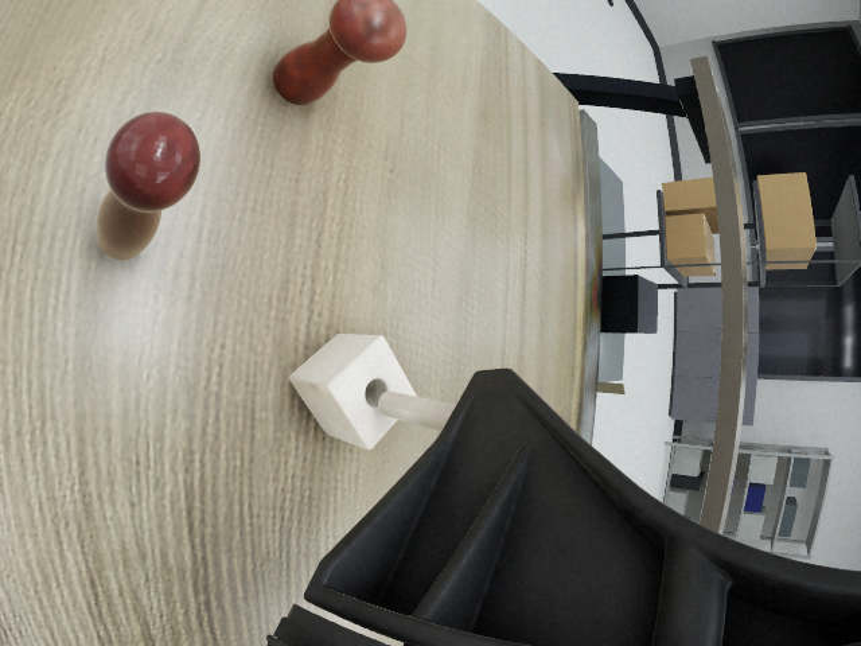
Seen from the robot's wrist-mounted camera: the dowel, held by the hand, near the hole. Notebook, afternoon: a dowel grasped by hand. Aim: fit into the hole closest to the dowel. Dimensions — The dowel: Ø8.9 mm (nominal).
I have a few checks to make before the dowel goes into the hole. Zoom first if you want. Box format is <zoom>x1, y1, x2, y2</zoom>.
<zoom>330, 320, 470, 460</zoom>
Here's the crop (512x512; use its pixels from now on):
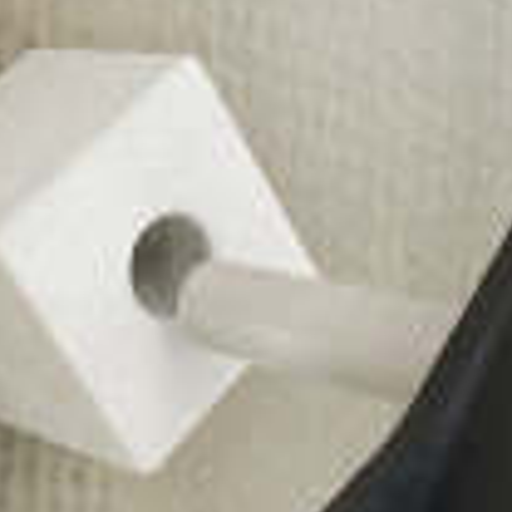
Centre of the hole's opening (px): x=175, y=267
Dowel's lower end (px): x=211, y=304
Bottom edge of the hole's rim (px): x=164, y=320
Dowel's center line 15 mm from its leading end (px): x=321, y=330
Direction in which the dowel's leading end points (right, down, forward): [-0.71, -0.02, 0.70]
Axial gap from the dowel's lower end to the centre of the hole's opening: 2.2 mm
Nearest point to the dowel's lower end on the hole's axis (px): x=190, y=270
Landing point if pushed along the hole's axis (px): x=196, y=300
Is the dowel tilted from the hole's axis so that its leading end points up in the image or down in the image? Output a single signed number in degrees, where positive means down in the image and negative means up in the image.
-1.0
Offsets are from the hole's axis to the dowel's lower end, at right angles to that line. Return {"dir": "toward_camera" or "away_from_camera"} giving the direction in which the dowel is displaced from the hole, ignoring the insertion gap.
{"dir": "away_from_camera"}
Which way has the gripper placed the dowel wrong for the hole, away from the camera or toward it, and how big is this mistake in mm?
Away from the camera, 3.4 mm.
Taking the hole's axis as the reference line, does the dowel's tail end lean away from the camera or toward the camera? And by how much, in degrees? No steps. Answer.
Toward, 0.3 degrees
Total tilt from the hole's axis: 1.0 degrees
